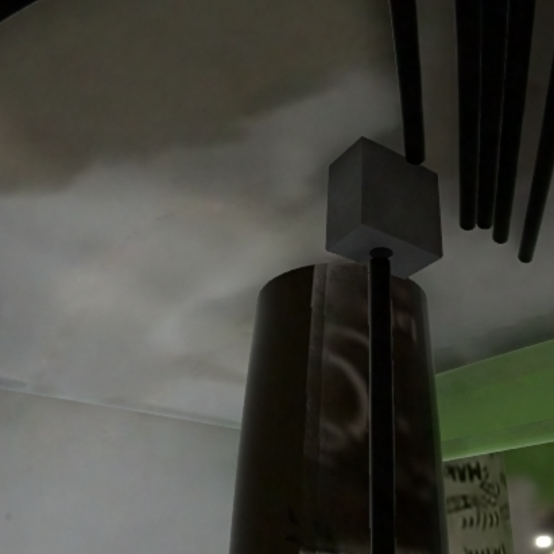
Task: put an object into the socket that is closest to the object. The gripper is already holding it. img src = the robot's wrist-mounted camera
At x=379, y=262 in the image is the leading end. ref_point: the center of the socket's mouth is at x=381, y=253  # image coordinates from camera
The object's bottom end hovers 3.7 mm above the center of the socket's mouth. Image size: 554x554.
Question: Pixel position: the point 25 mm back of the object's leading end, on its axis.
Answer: x=381, y=380
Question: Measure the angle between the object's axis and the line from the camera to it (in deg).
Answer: 58
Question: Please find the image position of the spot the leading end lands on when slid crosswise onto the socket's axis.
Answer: x=381, y=268
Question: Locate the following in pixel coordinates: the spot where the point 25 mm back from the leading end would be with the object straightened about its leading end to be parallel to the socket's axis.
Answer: x=380, y=381
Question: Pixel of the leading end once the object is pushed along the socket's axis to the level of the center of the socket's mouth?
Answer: x=379, y=246
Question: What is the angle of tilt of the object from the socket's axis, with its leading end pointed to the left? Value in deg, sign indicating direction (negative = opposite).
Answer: 1
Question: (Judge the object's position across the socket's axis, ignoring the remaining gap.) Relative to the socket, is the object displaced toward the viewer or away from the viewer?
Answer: Toward the viewer
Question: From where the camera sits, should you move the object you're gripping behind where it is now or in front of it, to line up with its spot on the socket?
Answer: Behind
